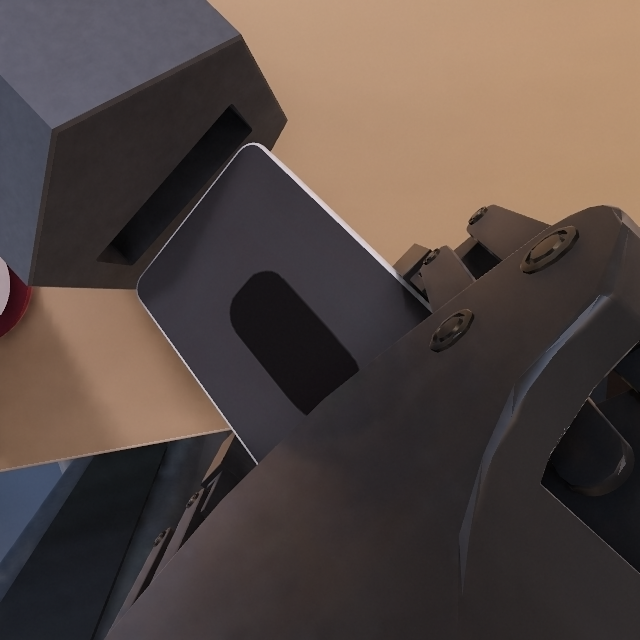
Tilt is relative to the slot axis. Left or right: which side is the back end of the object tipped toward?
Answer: Left
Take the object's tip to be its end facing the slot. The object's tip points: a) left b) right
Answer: b
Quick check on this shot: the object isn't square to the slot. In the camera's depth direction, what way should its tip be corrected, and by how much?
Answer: Toward the camera, 15°
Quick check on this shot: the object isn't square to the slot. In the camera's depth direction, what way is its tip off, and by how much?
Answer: Away from the camera, 15°
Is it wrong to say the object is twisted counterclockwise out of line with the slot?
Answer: No
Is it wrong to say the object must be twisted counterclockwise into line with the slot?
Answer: Yes
